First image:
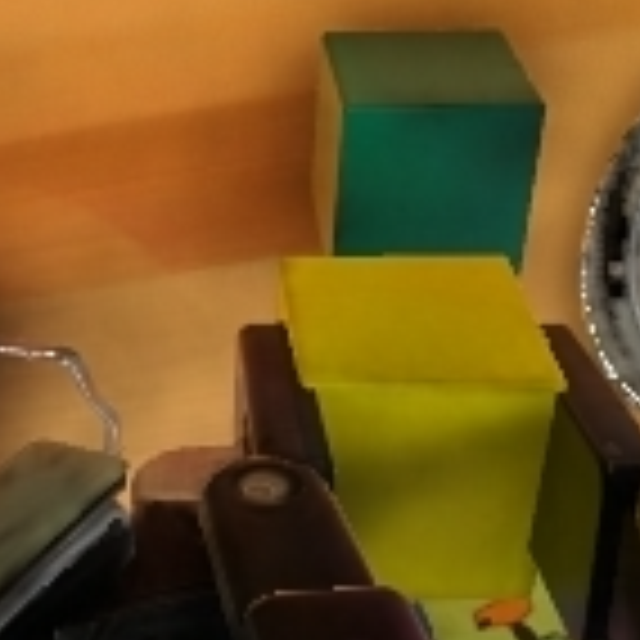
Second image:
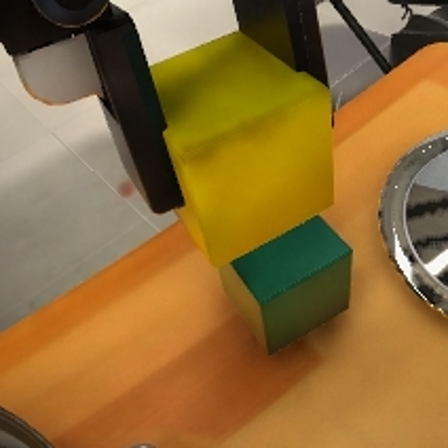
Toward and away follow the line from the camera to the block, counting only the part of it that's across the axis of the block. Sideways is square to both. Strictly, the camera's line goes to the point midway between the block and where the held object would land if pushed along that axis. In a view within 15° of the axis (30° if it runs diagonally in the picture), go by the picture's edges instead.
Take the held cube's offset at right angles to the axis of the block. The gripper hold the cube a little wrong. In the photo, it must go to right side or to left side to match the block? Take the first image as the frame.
Right side
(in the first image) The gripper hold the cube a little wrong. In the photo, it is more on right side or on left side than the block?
Left side
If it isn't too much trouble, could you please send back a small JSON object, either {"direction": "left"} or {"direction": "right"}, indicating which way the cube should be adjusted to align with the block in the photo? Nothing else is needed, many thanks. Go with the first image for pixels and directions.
{"direction": "right"}
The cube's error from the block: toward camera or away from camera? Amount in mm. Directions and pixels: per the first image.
Away from camera, 2.3 mm.
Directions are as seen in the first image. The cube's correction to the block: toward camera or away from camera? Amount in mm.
Toward camera, 2.3 mm.
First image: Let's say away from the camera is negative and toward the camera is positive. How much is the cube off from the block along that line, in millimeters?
-2.3 mm
